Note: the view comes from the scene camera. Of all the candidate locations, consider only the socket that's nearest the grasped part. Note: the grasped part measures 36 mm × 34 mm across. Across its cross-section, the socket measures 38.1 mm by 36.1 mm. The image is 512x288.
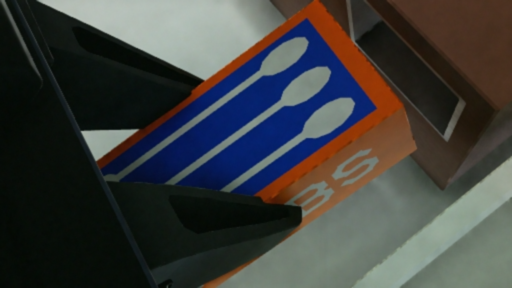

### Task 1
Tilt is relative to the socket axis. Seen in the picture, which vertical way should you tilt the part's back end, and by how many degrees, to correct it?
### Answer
Down, 4°

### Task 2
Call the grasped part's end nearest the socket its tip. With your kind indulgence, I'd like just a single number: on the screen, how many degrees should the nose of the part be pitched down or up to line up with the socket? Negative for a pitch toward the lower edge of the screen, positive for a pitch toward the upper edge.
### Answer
+4°

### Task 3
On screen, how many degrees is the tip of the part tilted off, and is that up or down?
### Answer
4°, down

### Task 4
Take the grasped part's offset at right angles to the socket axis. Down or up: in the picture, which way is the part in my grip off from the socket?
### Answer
up

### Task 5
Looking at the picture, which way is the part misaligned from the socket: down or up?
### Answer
Up

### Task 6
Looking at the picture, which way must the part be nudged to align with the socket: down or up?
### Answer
Down

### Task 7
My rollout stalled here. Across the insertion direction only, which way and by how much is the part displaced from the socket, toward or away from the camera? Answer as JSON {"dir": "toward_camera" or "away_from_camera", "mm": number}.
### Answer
{"dir": "toward_camera", "mm": 1.8}

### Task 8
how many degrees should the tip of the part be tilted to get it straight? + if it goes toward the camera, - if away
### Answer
-5°
